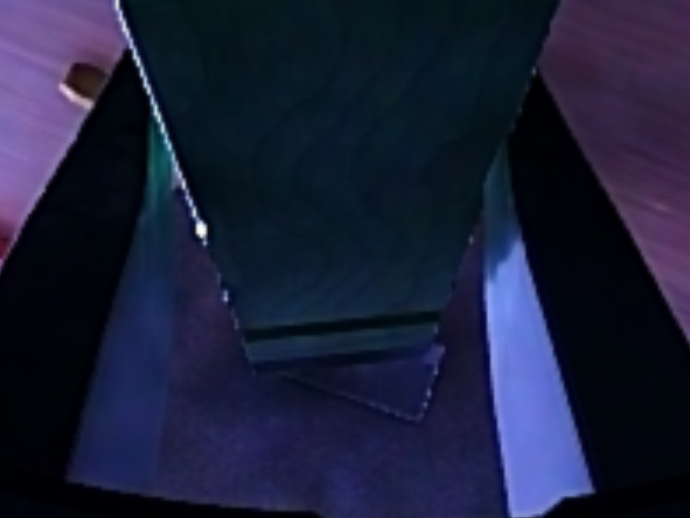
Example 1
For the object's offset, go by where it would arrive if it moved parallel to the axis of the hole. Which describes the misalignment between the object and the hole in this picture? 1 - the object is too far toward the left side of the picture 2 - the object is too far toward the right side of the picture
1
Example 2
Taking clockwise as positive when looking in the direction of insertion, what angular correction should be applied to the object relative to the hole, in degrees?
25°
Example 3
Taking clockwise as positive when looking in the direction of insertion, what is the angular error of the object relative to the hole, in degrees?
-25°
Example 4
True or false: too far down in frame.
False
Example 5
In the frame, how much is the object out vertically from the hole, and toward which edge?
3.8 mm, toward the top edge
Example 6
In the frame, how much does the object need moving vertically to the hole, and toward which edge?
3.8 mm, toward the bottom edge
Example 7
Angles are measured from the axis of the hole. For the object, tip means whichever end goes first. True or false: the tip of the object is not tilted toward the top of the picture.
False
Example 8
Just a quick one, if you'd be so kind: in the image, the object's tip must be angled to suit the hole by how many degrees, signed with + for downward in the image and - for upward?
+3°
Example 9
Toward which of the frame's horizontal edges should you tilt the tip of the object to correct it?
Toward the bottom edge
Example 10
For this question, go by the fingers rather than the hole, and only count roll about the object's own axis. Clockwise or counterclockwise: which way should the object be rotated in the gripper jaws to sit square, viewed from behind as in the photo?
Clockwise
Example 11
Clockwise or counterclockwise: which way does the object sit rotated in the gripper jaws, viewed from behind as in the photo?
Counterclockwise
